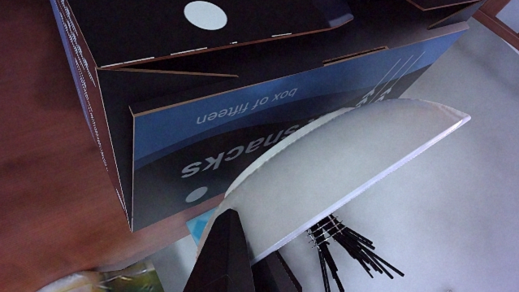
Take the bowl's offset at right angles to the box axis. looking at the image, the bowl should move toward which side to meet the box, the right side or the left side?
the right side
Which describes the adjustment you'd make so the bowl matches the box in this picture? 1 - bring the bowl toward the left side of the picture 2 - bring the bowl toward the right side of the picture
2
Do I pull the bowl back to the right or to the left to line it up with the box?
right
